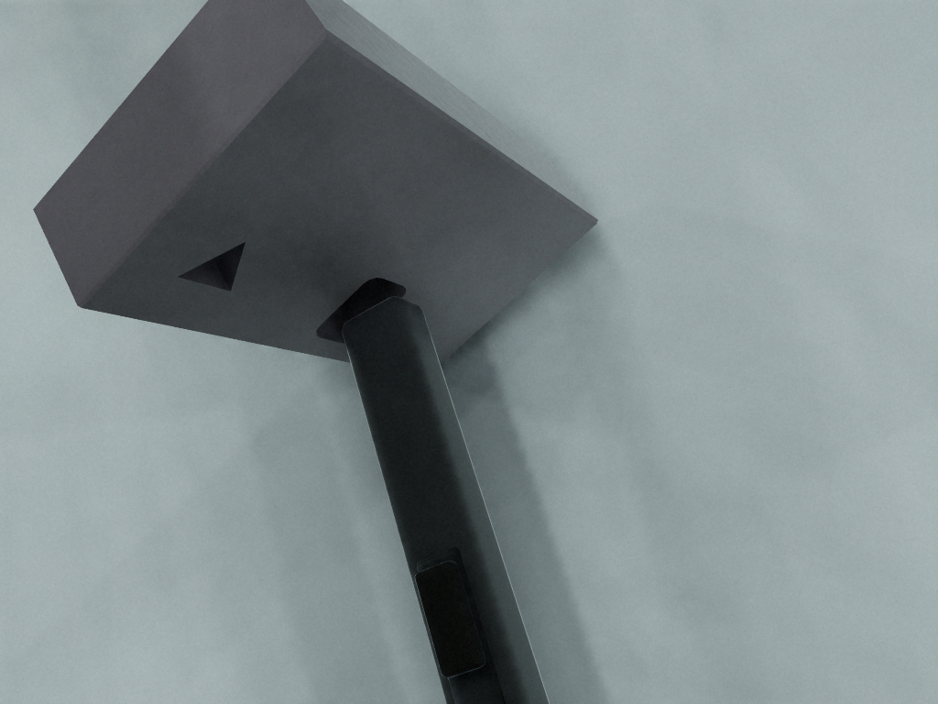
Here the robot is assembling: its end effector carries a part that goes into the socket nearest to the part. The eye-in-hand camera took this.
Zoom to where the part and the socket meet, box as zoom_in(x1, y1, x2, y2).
zoom_in(260, 150, 660, 550)
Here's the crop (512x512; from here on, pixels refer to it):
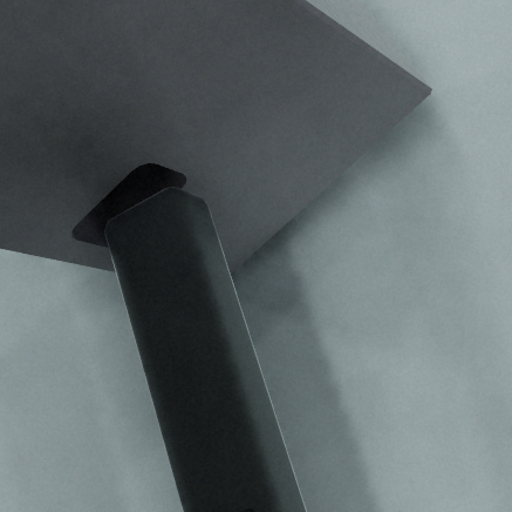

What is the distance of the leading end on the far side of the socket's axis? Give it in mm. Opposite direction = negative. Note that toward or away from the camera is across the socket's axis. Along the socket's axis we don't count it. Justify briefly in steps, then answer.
Leading end at [152, 207], socket at [129, 206]
Gap along the axis ≈ 3.6 mm
Pushed straight in, it lands at [140, 187]
Its miss has a component of 10.5 px closer to the camera
Scale that way ≈ 3.57 px/mm
Offset = 10.5 / 3.57 = 2.9 mm
Answer: -2.9

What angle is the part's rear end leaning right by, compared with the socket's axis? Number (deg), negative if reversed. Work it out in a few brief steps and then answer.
Leading end at [152, 207]
30 mm back along its center line: [214, 412]
If it were straight, that would be at [265, 384]
The difference has a component of 57.9 px left
At about 7.93 px/mm, that's 57.9 / 7.93 = 7.3 mm
Its rear end leans asin(7.3 / 30) = 14° that way, so its leading end points right
Answer: -14

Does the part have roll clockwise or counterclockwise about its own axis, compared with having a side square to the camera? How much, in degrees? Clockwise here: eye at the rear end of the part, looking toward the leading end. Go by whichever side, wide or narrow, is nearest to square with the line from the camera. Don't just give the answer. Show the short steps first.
Across its leading end, its midline runs from [116, 228] to [190, 185]
Square to the camera, that would run from [106, 220] to [198, 193]
So it's rolled about 30° counterclockwise
Answer: 30 degrees counterclockwise

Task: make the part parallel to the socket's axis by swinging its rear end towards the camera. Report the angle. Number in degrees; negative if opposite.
+3

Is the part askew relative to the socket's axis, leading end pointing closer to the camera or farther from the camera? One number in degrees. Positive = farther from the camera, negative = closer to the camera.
-3

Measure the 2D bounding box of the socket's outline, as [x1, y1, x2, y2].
[63, 159, 193, 249]

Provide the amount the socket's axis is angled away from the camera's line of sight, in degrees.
61

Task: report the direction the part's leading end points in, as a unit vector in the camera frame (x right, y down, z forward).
[-0.30, -0.88, 0.36]

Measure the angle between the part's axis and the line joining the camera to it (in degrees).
65
